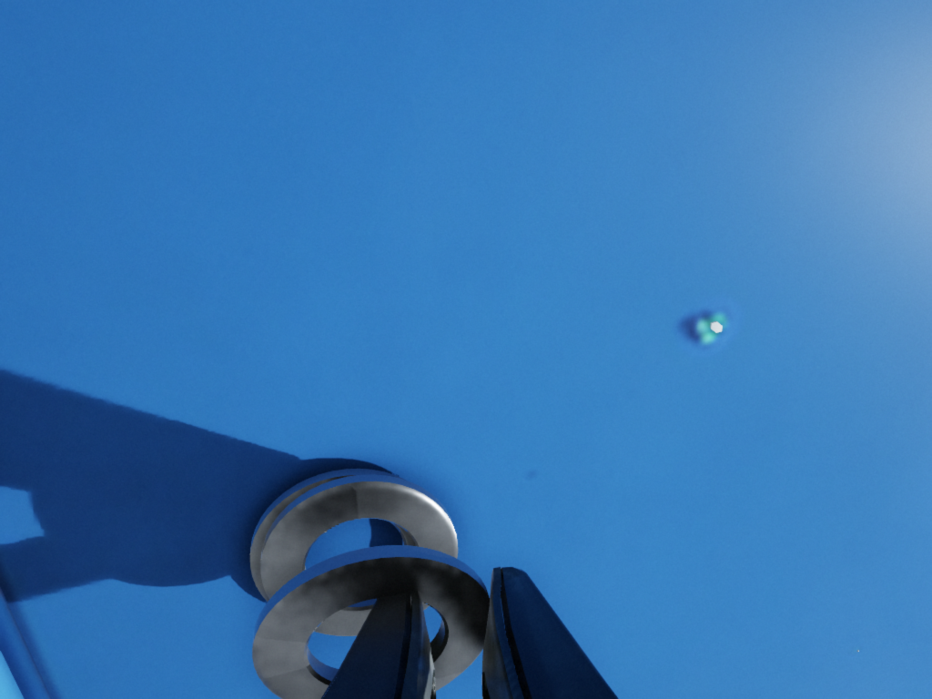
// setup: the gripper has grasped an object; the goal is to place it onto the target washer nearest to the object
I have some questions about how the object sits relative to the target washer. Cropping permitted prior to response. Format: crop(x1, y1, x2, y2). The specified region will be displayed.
crop(160, 279, 580, 699)
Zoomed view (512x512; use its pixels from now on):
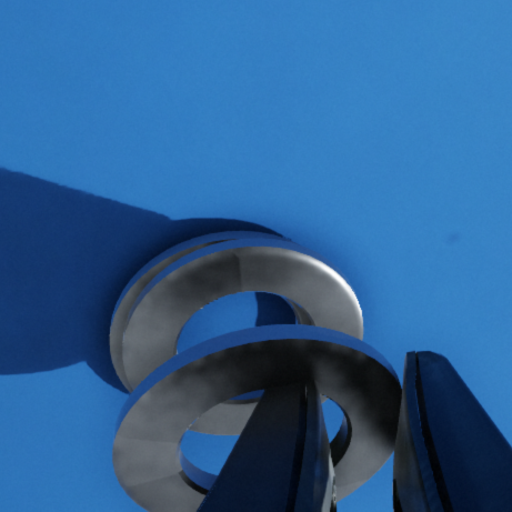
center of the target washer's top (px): (246, 349)
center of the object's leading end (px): (262, 424)
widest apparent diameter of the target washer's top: 244 px
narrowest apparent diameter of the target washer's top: 184 px
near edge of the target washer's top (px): (233, 250)
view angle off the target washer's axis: 42°
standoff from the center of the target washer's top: 18 mm
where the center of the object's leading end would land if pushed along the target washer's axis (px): (246, 311)
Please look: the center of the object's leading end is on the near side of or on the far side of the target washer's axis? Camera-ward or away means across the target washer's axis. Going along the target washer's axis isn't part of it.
near side
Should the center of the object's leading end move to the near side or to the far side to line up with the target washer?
far side
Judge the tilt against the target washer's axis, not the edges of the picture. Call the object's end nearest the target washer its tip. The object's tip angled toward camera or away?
toward
